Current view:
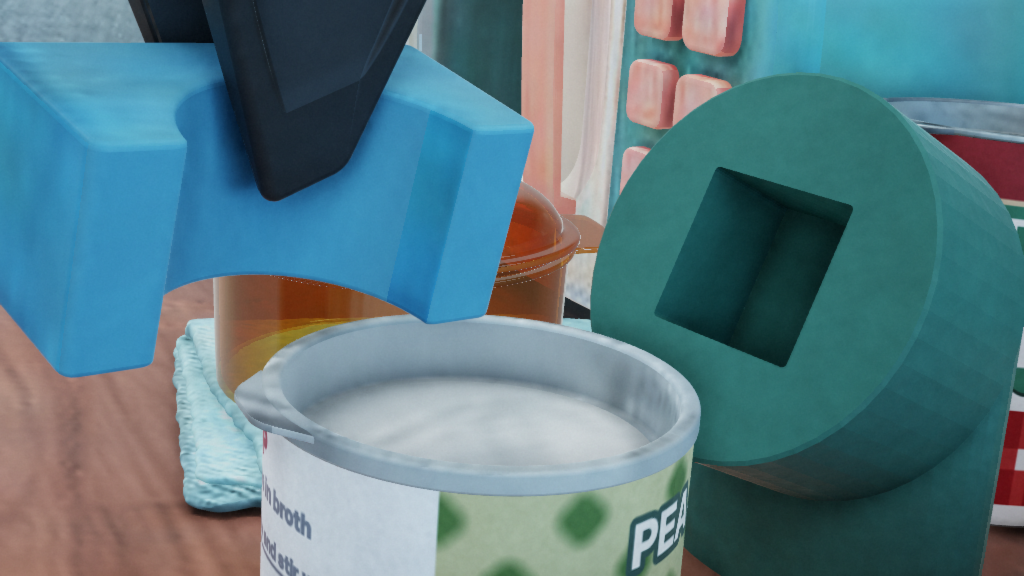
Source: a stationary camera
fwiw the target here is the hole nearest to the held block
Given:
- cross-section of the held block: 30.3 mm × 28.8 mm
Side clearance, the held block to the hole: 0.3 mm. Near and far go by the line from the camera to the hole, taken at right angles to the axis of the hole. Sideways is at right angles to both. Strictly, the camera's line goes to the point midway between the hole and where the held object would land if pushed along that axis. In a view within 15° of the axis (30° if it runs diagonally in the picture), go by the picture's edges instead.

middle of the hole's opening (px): (749, 262)
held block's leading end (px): (449, 177)
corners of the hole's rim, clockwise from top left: (717, 165), (854, 206), (784, 368), (652, 315)
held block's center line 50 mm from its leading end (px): (120, 200)
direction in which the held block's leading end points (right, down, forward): [0.76, -0.10, 0.65]
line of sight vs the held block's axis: 52°
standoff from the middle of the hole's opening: 70.6 mm
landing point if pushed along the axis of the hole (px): (728, 314)

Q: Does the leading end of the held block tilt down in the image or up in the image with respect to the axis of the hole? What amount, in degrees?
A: up, 23°

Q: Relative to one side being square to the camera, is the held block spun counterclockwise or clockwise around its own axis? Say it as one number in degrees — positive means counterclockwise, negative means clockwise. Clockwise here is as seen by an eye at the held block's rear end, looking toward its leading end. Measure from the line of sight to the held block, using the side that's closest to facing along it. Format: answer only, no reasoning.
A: -27

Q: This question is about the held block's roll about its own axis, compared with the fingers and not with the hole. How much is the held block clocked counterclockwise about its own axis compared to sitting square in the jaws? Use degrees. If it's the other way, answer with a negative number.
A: -12

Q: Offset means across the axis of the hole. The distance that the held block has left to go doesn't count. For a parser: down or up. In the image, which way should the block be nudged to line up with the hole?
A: up

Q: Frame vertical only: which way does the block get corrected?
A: Toward the top

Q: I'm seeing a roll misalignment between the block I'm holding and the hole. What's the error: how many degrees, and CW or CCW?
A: 12° CW
